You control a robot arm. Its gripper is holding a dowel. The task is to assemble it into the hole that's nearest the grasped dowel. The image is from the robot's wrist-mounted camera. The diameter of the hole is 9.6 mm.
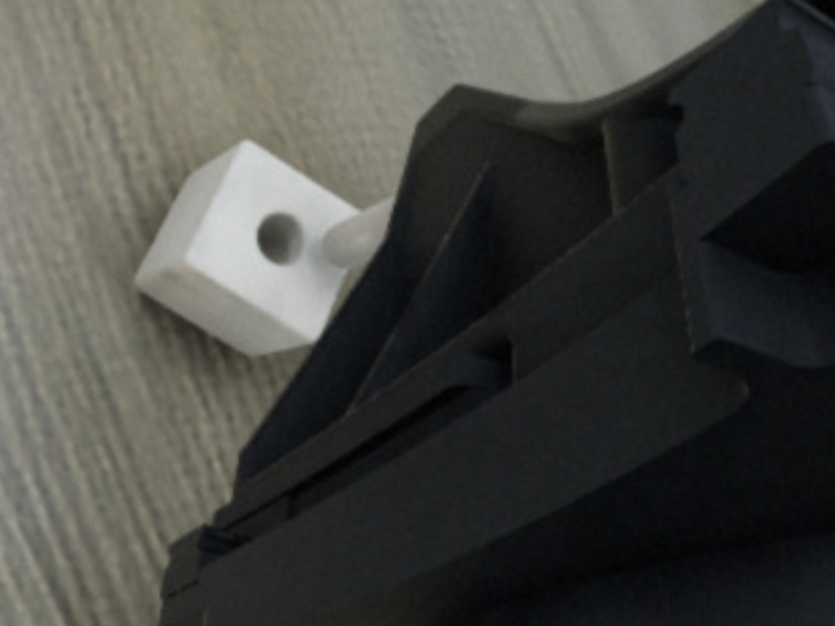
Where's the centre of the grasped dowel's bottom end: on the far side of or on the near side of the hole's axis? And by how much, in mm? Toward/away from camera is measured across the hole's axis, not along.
Far side, 9.5 mm
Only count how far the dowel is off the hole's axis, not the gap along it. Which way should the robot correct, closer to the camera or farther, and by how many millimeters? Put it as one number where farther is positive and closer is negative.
-9.5 mm
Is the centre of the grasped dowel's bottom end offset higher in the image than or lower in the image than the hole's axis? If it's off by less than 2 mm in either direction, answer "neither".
Lower
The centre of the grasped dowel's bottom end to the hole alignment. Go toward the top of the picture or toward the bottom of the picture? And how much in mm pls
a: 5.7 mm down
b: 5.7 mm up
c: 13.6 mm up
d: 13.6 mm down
b
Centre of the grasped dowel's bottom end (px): (342, 247)
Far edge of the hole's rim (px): (304, 229)
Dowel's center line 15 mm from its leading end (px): (380, 229)
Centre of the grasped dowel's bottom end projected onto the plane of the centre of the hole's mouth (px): (334, 250)
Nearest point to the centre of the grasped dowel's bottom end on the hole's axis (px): (290, 235)
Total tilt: 3°
